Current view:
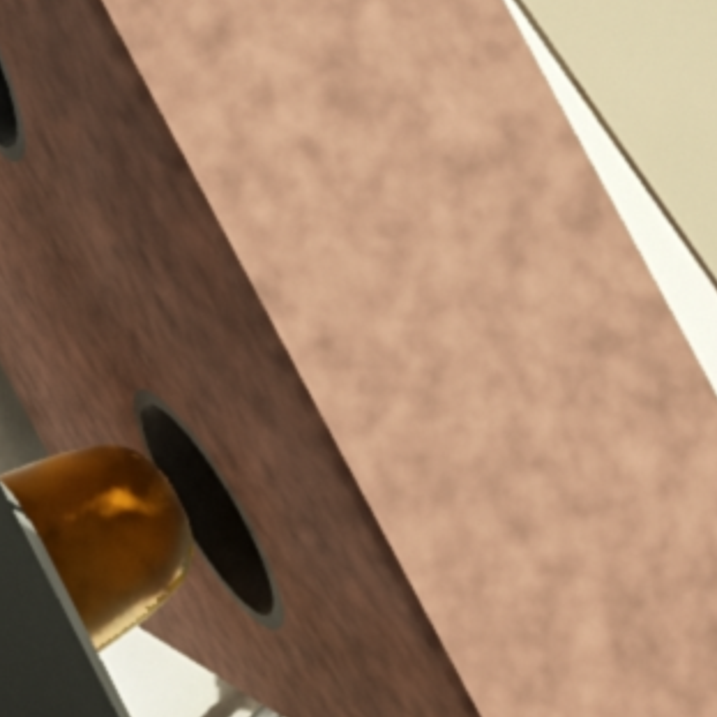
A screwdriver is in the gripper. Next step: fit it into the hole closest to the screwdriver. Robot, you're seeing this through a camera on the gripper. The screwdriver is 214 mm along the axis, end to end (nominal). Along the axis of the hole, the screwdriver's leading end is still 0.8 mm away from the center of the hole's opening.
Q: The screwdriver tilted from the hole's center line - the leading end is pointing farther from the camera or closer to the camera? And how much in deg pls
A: closer, 1.1 degrees
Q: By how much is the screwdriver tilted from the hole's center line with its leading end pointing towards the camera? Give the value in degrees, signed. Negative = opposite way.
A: +1.1
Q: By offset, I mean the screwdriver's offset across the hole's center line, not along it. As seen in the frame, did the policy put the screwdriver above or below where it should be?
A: Above
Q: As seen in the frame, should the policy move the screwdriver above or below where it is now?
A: Below
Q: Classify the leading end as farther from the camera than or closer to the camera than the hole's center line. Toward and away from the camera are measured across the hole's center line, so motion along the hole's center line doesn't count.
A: farther
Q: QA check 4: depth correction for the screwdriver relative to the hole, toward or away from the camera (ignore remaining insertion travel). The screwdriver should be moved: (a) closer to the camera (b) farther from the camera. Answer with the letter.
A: a
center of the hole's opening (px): (204, 508)
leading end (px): (172, 497)
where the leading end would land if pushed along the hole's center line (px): (177, 493)
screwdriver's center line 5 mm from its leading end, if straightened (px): (134, 518)
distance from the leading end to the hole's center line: 8.1 mm
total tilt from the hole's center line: 1.4 degrees
